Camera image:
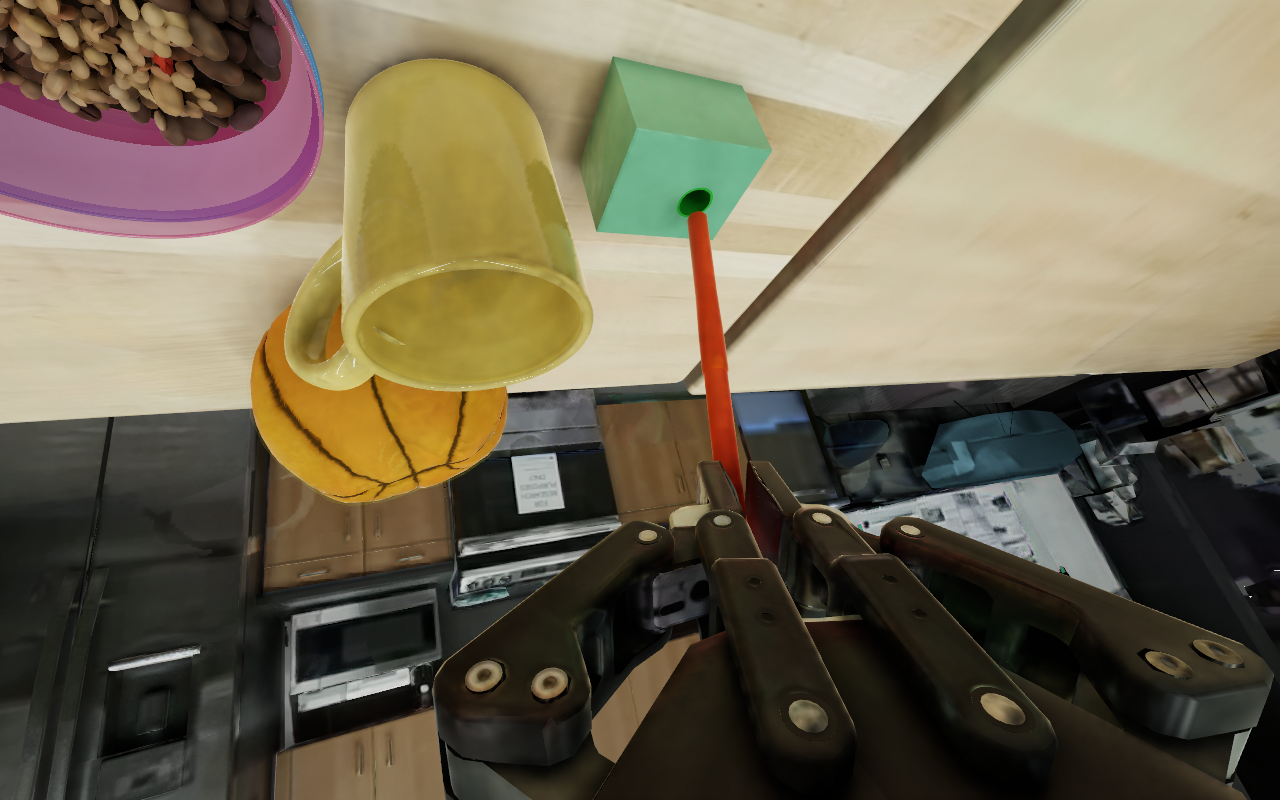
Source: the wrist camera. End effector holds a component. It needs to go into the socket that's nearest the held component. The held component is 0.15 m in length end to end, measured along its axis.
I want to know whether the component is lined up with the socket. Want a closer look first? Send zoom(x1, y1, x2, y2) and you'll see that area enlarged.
zoom(620, 180, 760, 320)
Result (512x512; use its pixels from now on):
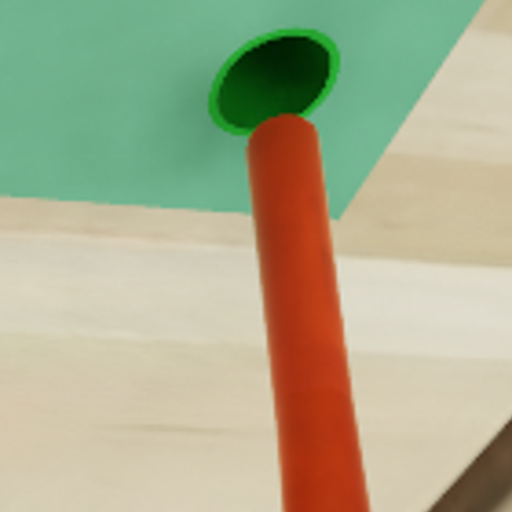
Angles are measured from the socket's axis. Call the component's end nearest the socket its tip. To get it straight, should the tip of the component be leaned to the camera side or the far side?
Lean it 11.0° to the camera side.
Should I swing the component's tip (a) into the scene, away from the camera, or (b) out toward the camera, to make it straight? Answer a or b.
b
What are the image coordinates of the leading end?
(282, 147)
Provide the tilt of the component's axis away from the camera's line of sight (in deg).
41.5
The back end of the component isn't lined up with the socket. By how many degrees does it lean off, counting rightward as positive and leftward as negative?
-8.9°
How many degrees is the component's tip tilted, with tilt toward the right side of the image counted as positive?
8.9°
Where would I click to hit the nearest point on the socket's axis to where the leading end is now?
(295, 142)
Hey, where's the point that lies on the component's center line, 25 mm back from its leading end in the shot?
(299, 293)
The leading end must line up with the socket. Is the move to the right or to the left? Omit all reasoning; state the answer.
Right
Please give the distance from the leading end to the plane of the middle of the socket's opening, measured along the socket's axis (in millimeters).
9.7
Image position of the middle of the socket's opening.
(273, 84)
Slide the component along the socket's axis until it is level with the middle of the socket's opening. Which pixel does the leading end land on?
(260, 88)
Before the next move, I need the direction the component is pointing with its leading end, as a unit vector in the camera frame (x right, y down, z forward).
[-0.03, -0.87, 0.50]
